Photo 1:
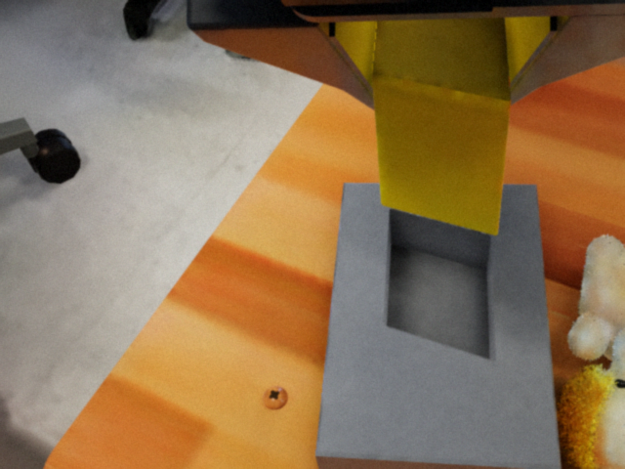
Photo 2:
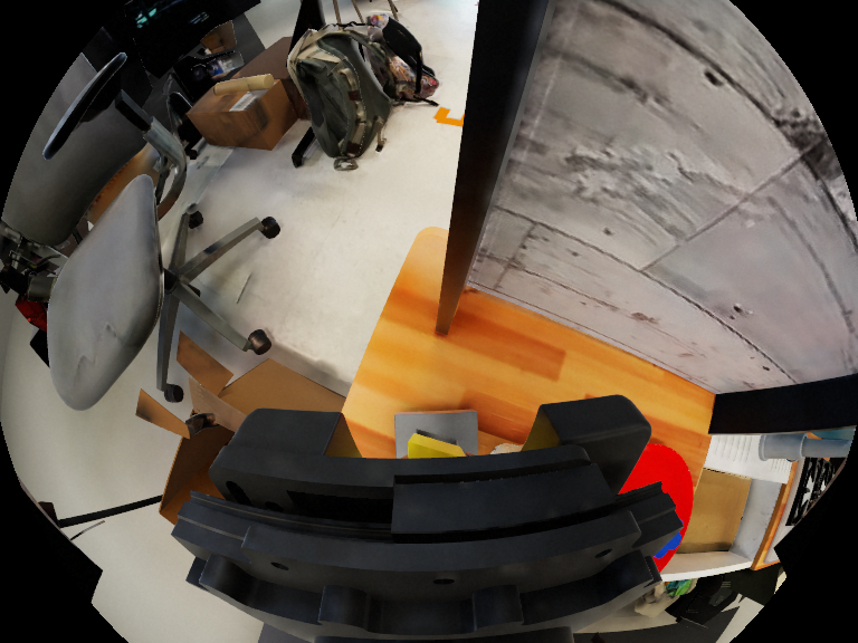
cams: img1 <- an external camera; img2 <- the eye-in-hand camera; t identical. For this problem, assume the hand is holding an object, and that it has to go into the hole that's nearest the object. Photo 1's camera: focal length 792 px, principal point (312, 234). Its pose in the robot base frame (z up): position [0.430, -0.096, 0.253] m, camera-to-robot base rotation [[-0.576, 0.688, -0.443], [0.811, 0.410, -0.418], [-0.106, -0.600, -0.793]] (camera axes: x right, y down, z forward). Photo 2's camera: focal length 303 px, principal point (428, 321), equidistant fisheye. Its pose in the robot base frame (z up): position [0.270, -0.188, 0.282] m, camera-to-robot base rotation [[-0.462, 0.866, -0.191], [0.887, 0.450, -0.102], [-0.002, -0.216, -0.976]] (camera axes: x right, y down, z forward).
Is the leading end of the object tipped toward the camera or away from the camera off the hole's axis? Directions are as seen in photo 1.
Toward

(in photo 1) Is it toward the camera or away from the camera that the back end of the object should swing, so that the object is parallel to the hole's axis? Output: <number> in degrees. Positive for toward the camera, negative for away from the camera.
3

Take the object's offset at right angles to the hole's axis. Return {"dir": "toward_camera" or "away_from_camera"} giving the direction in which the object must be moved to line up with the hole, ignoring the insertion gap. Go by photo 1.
{"dir": "toward_camera"}

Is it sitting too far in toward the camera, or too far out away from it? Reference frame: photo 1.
Too far out away from it

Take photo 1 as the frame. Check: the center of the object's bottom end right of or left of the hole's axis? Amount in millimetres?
Left, 1.1 mm

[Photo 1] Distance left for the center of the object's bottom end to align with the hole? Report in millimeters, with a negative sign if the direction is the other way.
-1.1

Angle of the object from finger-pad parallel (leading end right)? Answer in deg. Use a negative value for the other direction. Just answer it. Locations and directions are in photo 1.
0

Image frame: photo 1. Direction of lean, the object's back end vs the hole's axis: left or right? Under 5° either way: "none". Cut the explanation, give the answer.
none
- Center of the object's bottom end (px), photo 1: (438, 162)
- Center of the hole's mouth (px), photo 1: (438, 278)
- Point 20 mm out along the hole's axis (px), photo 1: (440, 237)
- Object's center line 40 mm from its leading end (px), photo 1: (439, 27)
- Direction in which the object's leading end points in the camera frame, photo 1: [0.11, 0.64, 0.76]
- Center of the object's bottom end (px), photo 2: (438, 471)
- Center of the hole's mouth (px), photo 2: (438, 462)
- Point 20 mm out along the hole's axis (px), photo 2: (438, 469)
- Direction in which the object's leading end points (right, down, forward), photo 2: [0.02, 0.27, 0.96]
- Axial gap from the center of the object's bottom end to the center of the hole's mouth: 44.3 mm
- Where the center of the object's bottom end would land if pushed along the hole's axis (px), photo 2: (436, 455)
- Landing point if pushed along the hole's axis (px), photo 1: (435, 263)
